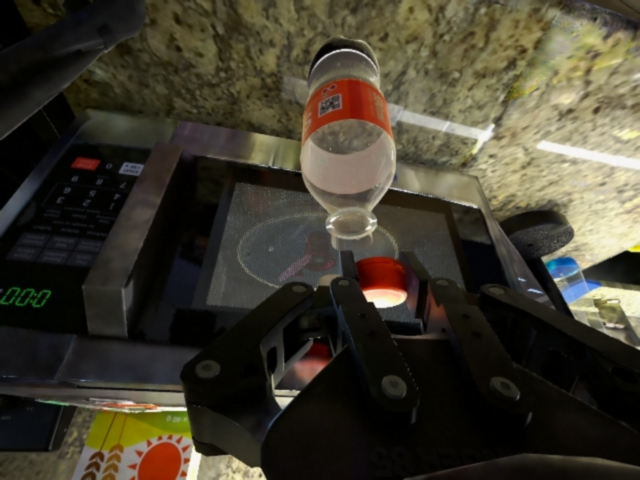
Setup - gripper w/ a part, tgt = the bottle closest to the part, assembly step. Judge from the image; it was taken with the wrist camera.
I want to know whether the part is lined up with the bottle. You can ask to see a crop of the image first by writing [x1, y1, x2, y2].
[290, 170, 450, 330]
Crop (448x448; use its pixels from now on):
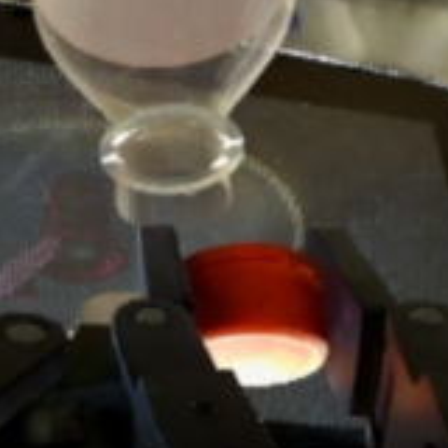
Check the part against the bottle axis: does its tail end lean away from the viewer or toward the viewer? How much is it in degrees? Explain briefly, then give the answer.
If it were straight, the part would be seen about 63° from end-on
It's seen about 63° from end-on
Its tail end leans 63 - 63 = 0°
Answer: 0 degrees
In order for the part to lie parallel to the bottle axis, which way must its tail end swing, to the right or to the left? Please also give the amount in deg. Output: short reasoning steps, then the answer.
Leading end at [242, 280]
10 mm back along its center line: [246, 327]
If it were straight, that would be at [247, 327]
The difference has a component of 1.0 px to the left
At about 5.36 px/mm, that's 1.0 / 5.36 = 0.2 mm
Its tail end leans asin(0.2 / 10) = 1° that way, so its leading end points to the right
Answer: 1 degree right
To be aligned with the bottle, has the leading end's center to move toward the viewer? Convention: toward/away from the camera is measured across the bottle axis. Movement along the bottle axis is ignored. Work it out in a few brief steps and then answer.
Leading end at [242, 280], bottle at [171, 155]
Gap along the axis ≈ 35.9 mm
Pushed straight on, it lands at [227, 135]
Its miss has a component of 15.5 px toward the viewer
Scale that way ≈ 2.66 px/mm
Offset = 15.5 / 2.66 = 5.8 mm
Answer: no
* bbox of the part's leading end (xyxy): [167, 243, 320, 311]
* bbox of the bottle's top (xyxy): [98, 109, 243, 195]
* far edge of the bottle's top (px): [176, 195]
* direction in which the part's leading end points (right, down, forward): [0.03, -0.84, 0.54]
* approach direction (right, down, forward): [0.02, -0.83, 0.55]
